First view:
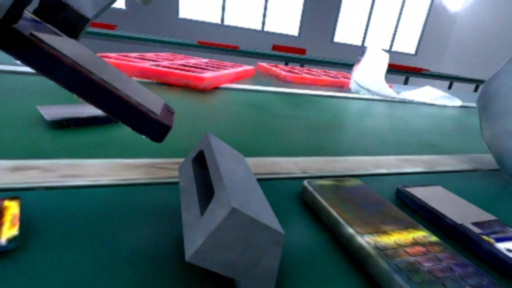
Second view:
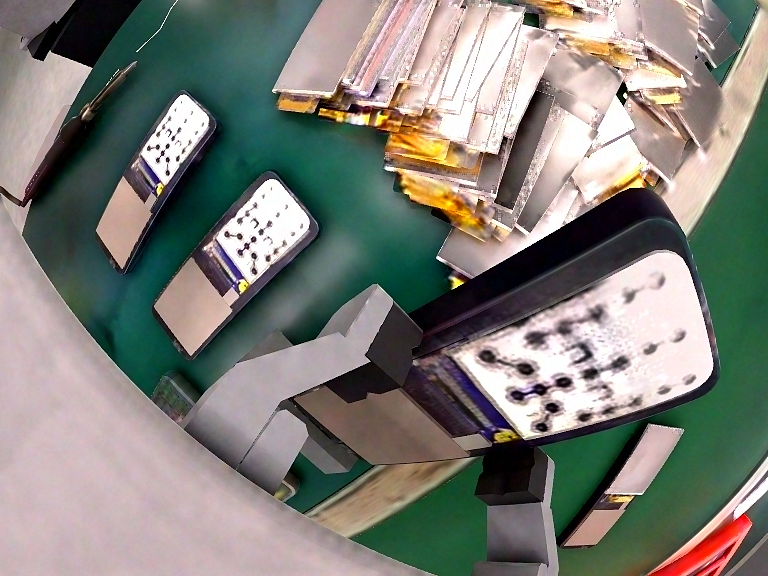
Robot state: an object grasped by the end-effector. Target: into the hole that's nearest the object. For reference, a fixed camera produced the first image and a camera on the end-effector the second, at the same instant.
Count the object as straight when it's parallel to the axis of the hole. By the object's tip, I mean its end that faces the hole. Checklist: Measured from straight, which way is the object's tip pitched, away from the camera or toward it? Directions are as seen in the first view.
The tip is pitched 7.1° toward the camera.
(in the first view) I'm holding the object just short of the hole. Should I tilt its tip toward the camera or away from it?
Away from the camera.
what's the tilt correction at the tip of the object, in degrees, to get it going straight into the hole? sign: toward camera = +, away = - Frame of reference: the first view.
-7.1°
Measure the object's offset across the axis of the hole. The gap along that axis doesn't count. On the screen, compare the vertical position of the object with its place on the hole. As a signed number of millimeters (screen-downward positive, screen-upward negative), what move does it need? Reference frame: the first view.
+13.6 mm
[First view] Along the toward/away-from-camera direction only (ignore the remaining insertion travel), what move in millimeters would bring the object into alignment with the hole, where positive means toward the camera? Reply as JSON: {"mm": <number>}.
{"mm": 4.1}
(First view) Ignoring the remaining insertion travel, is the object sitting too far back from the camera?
Yes.
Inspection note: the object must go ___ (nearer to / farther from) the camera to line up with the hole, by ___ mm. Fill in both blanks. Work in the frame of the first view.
Nearer to, 4.1 mm
